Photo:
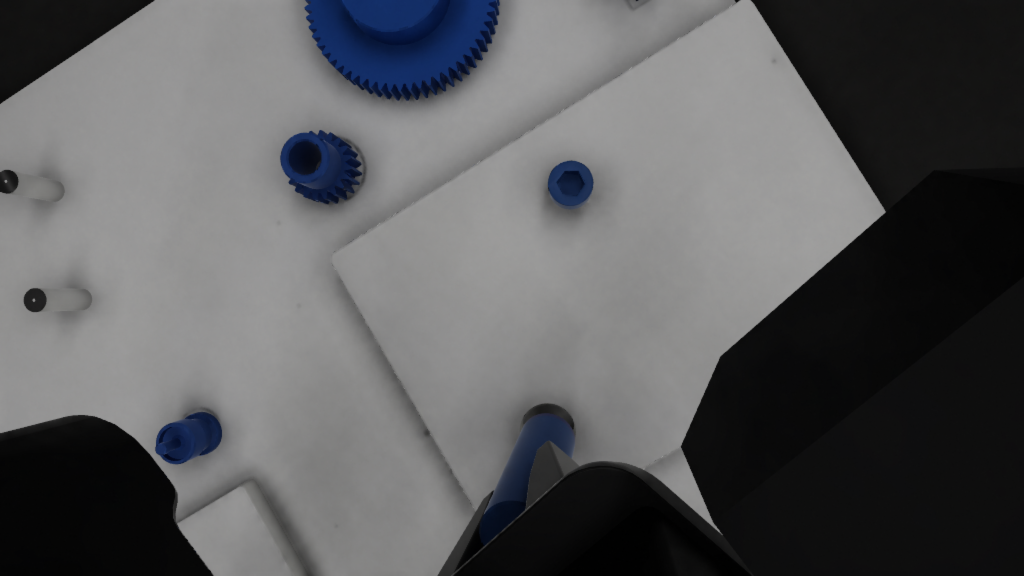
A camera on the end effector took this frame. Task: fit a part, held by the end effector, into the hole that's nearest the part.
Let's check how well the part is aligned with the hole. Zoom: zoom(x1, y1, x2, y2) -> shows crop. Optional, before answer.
zoom(460, 370, 630, 540)
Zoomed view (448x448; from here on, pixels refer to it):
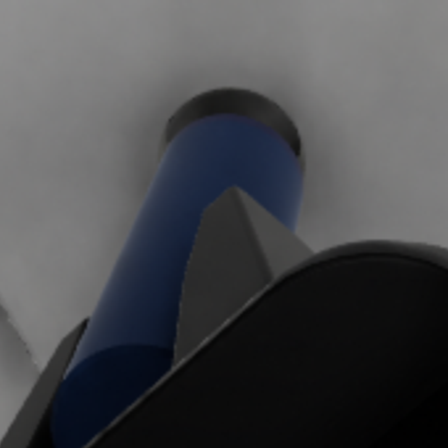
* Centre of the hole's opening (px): x=230, y=161
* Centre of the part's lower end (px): x=232, y=180
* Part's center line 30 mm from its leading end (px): x=185, y=315
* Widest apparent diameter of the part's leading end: 147 px
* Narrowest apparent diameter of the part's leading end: 132 px
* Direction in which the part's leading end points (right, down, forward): [0.20, -0.17, 0.96]

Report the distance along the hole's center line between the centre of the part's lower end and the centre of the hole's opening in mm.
Hard to tell when looking along the axis: probably 3 to 23 mm. A side view would help.
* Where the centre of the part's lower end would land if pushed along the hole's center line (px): x=233, y=164
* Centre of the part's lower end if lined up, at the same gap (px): x=228, y=177

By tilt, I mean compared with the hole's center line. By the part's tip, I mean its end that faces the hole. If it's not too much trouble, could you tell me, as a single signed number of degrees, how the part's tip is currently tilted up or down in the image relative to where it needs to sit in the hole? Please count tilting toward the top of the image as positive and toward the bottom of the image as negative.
+10.5°

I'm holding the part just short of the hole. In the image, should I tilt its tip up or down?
Down

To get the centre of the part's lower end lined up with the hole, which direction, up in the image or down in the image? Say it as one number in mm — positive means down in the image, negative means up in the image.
-0.3

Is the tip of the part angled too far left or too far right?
Too far right

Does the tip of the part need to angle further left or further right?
Further left
